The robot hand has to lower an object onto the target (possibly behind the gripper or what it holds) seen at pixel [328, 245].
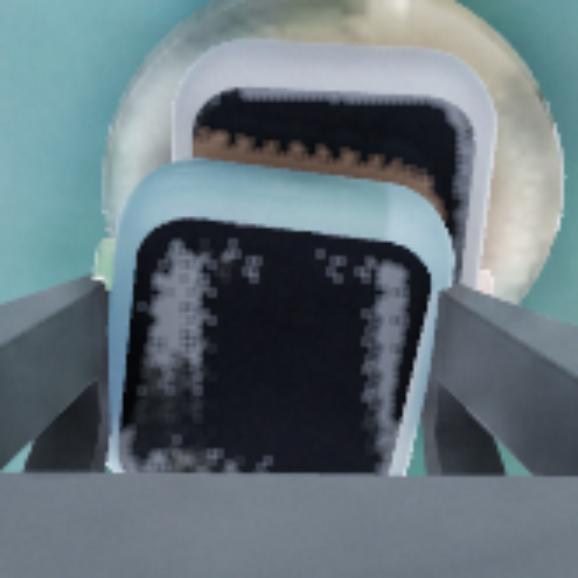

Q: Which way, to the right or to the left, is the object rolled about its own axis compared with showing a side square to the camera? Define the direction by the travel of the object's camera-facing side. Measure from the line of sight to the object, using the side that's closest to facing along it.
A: Right
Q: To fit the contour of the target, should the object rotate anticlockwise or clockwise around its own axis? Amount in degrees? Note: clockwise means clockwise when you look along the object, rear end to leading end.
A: Anticlockwise, 6°
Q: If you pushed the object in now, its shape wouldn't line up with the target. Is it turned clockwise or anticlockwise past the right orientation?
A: It's turned clockwise past it.
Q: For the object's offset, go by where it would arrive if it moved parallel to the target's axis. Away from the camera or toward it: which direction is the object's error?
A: Away from the camera.
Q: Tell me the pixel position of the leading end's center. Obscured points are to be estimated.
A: (271, 325)
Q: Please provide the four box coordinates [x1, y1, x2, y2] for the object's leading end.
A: [102, 144, 461, 479]
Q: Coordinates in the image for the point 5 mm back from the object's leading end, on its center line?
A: (270, 351)
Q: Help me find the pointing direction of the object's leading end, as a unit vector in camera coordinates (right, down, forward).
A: [-0.02, -0.46, 0.89]
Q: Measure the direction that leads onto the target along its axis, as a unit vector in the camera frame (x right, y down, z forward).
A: [-0.01, -0.43, 0.90]
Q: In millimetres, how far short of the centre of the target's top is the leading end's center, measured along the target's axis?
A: 1.7 mm
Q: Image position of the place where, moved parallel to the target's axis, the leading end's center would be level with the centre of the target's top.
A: (272, 317)
